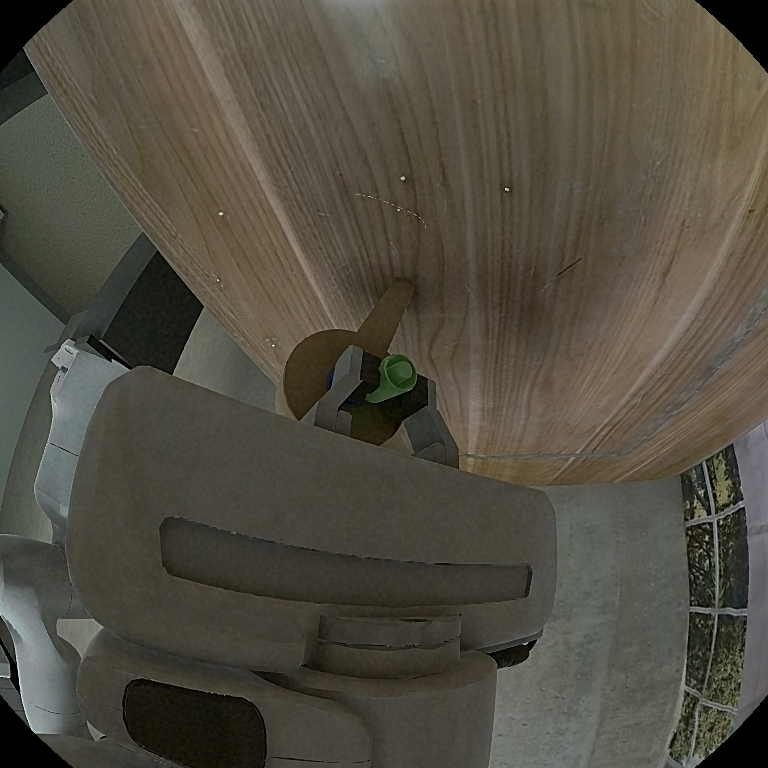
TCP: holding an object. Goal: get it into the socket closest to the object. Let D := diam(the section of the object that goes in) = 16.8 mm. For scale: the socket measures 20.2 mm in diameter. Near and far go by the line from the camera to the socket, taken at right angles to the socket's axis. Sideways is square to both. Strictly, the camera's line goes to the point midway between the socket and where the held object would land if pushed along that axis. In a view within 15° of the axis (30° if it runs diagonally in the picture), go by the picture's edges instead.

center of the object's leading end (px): (372, 387)
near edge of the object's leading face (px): (363, 397)
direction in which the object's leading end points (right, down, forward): [-0.54, 0.29, 0.79]
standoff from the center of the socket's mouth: 6 mm
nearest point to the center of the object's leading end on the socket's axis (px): (353, 380)
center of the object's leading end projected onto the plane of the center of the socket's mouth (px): (367, 392)

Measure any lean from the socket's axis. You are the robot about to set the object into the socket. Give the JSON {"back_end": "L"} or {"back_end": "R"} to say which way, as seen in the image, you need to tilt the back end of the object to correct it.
{"back_end": "L"}

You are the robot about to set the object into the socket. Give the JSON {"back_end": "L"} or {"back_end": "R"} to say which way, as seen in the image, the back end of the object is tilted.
{"back_end": "R"}
